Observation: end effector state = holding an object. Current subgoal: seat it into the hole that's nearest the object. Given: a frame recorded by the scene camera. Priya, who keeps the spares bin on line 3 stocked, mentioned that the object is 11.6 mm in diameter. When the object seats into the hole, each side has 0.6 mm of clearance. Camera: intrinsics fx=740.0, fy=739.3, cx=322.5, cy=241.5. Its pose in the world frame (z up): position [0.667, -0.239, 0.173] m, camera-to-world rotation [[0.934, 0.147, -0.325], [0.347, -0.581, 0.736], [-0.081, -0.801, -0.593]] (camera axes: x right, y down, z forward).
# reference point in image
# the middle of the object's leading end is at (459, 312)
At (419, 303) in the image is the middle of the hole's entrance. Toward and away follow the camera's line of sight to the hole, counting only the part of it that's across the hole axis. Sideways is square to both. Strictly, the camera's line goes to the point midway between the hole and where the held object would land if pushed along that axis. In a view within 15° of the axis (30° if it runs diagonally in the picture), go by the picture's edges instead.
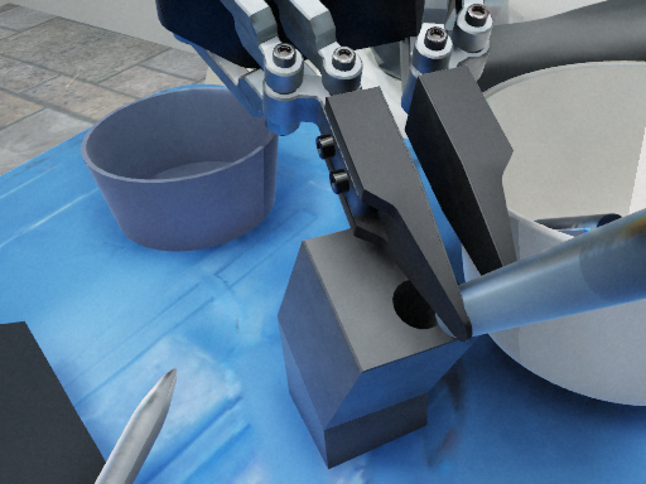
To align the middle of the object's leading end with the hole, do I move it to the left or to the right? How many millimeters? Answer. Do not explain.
8.5 mm left
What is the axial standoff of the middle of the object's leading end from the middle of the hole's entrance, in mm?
3.7
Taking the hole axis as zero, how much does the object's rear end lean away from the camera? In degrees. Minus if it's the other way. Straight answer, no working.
-17
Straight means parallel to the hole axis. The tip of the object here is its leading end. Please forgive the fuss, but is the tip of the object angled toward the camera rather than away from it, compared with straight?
No
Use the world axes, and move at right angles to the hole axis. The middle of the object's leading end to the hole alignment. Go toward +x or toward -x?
-x
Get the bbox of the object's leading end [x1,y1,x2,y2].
[435, 287, 484, 338]
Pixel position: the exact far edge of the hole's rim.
(433, 285)
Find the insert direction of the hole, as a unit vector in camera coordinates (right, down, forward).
[-0.19, 0.51, 0.84]
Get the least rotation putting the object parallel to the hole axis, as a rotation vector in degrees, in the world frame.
[-17, -6, 6]
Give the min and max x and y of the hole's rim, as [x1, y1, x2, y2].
[392, 279, 445, 329]
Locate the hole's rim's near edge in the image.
(404, 322)
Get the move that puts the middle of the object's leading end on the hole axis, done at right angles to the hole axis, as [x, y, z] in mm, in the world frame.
[-8.1, -0.5, 3.3]
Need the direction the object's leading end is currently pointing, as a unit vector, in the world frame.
[-0.43, 0.54, -0.72]
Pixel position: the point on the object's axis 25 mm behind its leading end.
(502, 299)
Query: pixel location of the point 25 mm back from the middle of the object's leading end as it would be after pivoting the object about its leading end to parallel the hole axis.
(503, 259)
